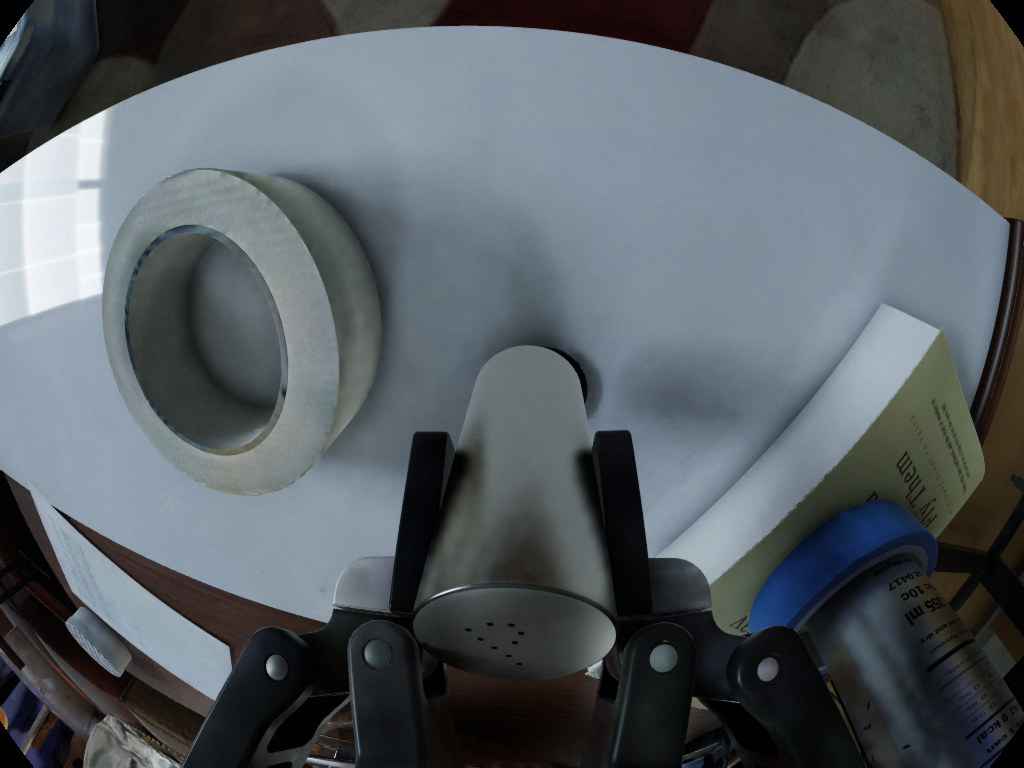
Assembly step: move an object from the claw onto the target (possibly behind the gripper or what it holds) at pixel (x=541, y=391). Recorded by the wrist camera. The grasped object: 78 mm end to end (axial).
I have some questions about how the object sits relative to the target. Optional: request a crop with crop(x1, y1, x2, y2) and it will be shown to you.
crop(190, 180, 730, 720)
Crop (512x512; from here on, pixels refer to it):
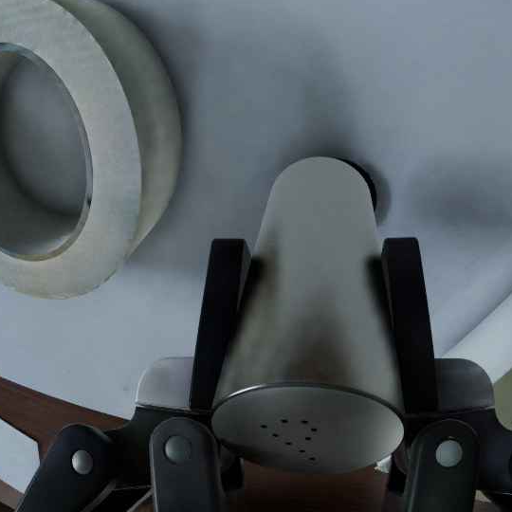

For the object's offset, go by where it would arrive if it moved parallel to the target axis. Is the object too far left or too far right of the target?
left

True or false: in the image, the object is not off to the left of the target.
False

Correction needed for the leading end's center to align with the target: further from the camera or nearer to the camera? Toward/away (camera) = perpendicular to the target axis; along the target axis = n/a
further

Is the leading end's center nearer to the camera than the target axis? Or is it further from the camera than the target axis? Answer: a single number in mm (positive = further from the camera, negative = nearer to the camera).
-8

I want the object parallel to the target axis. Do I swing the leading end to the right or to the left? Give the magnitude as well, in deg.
left, 1°

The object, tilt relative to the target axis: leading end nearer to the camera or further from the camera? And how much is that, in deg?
nearer, 7°

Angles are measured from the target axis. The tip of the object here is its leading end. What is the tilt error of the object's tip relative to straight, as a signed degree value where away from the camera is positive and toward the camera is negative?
-7°

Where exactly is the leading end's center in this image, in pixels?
(320, 203)

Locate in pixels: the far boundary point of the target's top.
(333, 240)

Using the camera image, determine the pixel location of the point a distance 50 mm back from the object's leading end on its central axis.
(314, 320)

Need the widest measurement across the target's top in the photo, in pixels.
88 px

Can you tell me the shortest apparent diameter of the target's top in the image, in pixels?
82 px

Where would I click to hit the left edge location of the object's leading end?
(270, 204)

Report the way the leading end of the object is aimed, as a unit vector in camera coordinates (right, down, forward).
[0.06, -0.46, 0.89]

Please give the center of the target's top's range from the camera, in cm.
14.8 cm

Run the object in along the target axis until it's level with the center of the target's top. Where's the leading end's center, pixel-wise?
(321, 180)
